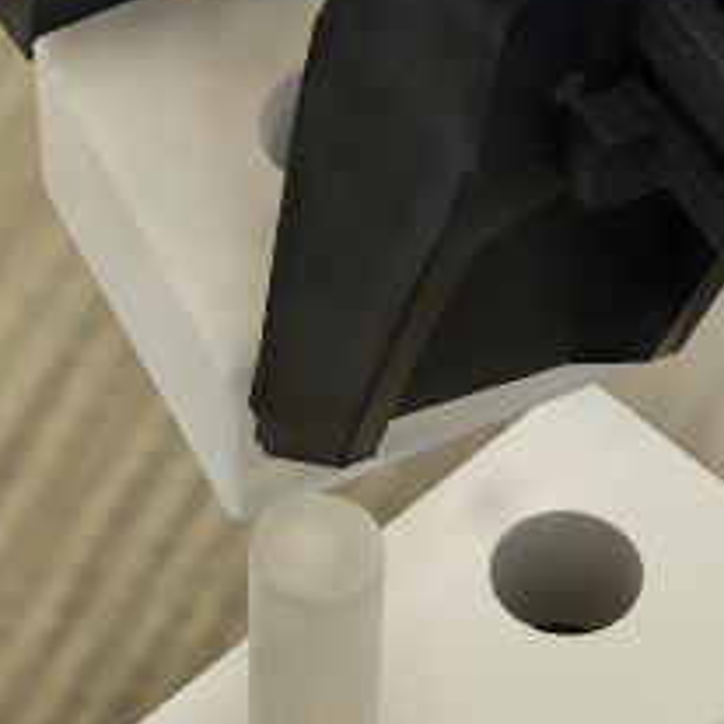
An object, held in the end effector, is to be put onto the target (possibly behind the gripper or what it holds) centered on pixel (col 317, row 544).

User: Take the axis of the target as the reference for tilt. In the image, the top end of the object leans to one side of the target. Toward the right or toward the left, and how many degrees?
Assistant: Toward the left, 2°
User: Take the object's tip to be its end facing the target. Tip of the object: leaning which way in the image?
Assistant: Right
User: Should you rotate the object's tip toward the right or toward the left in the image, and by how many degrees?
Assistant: Toward the left, 2°
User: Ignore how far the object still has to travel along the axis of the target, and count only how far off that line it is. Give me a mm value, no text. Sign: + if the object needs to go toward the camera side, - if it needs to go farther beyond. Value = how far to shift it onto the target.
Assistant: -2.8
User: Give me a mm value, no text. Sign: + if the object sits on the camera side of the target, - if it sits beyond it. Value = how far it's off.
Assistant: 2.8
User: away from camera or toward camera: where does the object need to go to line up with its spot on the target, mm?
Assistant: away from camera, 2.8 mm
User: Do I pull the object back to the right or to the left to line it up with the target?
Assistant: left
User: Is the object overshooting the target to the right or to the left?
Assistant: right
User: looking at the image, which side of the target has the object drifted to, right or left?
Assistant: right
